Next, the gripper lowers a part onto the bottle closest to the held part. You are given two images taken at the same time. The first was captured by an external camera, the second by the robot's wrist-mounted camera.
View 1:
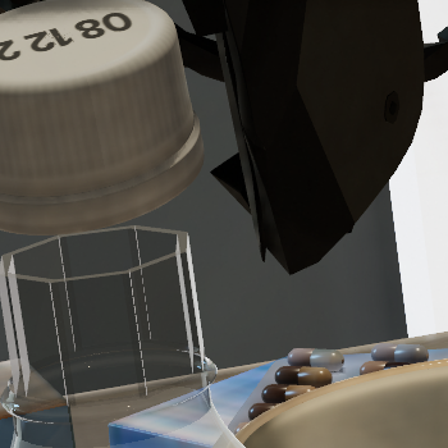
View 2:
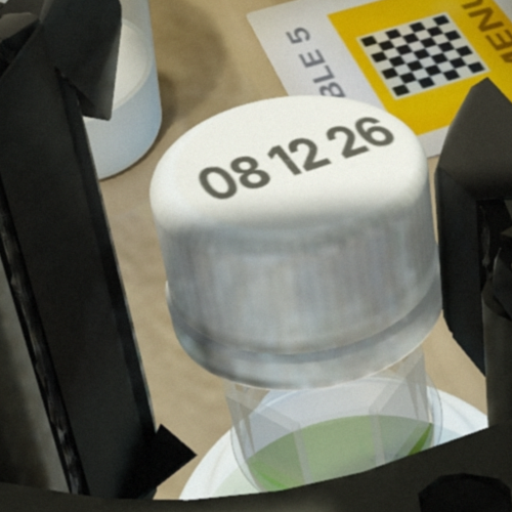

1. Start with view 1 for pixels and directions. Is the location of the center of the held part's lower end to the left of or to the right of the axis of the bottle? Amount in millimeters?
right, 0.3 mm
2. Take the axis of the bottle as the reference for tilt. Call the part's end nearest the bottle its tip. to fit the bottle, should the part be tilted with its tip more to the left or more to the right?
left
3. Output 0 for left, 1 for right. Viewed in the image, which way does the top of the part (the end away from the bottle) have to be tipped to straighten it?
1
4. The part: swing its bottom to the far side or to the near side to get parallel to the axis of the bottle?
near side
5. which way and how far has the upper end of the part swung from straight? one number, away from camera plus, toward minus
-11°
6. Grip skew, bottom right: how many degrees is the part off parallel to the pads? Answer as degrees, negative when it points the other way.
0
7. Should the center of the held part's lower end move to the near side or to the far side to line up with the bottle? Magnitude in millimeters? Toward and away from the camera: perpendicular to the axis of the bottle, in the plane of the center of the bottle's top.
near side, 1.6 mm
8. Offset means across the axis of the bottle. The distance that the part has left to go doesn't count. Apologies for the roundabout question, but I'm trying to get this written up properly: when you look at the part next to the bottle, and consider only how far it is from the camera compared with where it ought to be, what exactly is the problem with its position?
It's too far from the camera
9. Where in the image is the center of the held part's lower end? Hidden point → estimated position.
(85,183)
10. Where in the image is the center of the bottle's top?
(93,253)
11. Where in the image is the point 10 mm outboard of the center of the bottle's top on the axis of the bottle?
(82,180)
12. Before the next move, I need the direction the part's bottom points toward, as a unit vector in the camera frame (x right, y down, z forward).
[0.16, 0.89, 0.44]
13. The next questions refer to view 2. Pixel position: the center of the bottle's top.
(318,341)
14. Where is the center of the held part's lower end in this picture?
(310,306)
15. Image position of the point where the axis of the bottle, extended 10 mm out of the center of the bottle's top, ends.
(309,291)
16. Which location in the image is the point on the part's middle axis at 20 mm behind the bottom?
(288,167)
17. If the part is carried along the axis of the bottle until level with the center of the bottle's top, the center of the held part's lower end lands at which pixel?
(319,351)
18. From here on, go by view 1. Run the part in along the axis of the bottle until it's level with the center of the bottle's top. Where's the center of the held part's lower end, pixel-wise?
(95,250)
